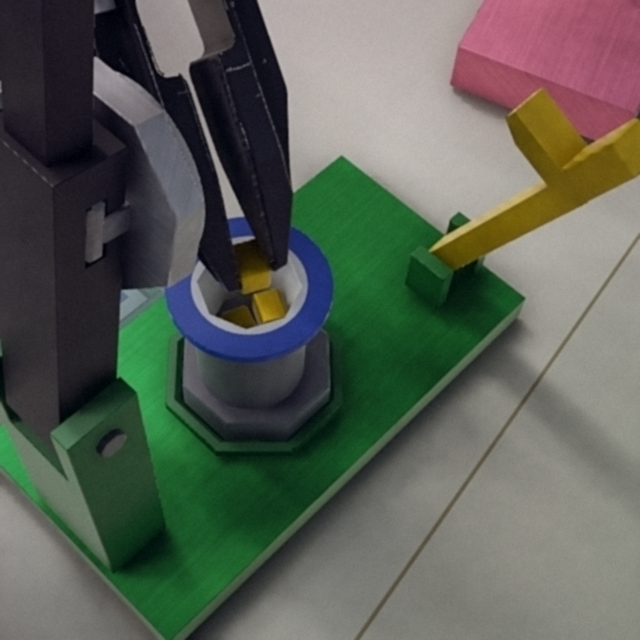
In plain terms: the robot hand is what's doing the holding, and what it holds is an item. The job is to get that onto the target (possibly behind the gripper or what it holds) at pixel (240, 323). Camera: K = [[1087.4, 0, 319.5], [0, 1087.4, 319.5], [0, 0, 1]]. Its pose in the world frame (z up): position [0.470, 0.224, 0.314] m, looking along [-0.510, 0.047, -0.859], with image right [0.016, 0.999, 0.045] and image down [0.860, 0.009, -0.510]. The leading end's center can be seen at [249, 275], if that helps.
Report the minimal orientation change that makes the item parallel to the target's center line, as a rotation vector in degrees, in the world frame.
[0, 0, 0]
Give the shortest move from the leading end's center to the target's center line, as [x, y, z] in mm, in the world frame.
[-4.9, -2.9, 0.0]
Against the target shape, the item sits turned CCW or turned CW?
CW
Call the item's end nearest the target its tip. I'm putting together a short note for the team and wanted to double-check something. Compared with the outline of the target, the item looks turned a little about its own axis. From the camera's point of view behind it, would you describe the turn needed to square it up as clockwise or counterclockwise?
Counterclockwise
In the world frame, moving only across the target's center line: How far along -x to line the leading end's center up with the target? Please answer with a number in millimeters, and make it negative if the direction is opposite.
4.9
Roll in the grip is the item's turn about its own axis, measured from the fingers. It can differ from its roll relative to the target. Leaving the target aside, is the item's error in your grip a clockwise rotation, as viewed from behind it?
Yes
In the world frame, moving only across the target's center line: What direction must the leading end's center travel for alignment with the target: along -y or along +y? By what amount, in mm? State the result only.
2.9 mm -y
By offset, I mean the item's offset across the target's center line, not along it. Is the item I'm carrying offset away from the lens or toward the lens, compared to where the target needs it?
It's offset toward the lens.
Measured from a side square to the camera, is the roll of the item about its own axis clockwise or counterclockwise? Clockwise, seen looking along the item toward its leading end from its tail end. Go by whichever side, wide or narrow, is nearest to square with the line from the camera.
counterclockwise
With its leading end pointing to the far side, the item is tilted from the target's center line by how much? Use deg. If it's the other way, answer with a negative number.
0
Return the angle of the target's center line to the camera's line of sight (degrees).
31
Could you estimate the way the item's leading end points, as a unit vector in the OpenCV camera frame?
[-0.05, 0.50, 0.86]
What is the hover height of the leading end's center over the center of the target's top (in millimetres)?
31.9
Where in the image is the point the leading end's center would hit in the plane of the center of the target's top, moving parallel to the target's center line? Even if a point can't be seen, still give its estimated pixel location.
[250, 338]
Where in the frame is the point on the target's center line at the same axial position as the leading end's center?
[238, 258]
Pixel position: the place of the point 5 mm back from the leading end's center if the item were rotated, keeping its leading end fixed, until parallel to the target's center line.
[249, 263]
